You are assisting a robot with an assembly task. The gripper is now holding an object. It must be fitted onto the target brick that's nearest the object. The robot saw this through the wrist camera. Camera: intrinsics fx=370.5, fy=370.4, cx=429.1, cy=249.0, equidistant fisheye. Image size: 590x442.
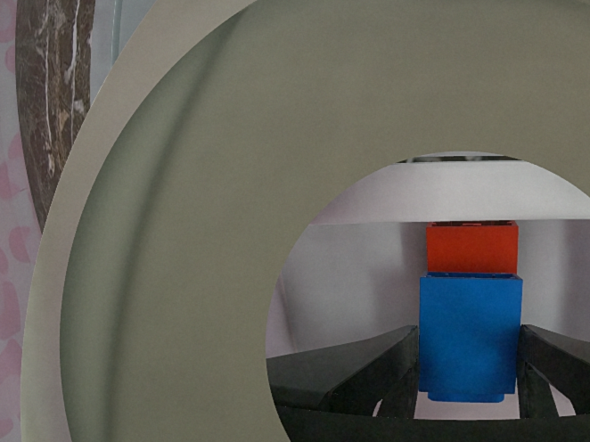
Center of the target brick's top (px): x=472, y=279
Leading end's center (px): x=468, y=326
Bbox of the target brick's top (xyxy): [425, 225, 519, 327]
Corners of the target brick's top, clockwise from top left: x=425, y=226, x=519, y=225, x=514, y=326, x=429, y=327
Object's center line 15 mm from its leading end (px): x=469, y=338
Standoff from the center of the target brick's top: 6.8 mm
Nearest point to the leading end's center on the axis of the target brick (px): x=473, y=287
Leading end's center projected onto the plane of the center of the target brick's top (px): x=468, y=317

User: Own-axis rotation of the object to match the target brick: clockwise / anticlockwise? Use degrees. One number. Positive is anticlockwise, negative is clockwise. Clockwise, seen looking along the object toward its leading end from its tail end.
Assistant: 2

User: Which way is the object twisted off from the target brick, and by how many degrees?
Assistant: Clockwise, 2°

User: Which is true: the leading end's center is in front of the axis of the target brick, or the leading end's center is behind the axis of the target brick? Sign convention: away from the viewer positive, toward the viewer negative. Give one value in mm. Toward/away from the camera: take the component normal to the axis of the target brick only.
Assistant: 15.0

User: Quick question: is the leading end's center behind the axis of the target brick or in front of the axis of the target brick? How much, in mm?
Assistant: Behind, 15.0 mm

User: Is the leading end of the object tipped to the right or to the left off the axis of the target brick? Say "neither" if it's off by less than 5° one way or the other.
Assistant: neither

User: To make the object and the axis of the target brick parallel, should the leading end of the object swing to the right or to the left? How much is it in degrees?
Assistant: Right, 1°

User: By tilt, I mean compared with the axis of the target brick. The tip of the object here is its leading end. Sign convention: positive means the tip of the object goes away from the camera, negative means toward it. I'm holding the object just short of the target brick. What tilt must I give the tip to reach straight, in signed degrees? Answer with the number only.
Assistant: -14

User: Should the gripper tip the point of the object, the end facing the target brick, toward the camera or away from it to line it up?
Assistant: Toward the camera

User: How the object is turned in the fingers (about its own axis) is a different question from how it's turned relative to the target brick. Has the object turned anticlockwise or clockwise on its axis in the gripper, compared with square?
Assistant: Clockwise
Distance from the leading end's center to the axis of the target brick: 15.1 mm
